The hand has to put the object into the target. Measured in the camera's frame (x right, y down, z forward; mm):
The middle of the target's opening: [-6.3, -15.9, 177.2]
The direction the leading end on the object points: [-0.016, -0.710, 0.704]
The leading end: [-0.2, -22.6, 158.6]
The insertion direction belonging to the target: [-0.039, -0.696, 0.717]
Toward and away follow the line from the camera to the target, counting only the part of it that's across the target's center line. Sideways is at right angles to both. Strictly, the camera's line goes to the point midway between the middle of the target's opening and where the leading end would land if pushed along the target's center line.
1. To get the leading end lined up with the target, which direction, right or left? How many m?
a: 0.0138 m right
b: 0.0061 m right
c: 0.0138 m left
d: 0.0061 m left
d

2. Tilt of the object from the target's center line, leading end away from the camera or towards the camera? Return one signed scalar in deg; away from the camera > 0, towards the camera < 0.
-1

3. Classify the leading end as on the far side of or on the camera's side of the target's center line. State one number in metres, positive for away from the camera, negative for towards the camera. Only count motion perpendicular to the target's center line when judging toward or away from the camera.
-0.0176

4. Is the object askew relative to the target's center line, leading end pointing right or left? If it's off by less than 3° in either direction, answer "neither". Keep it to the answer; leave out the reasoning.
neither
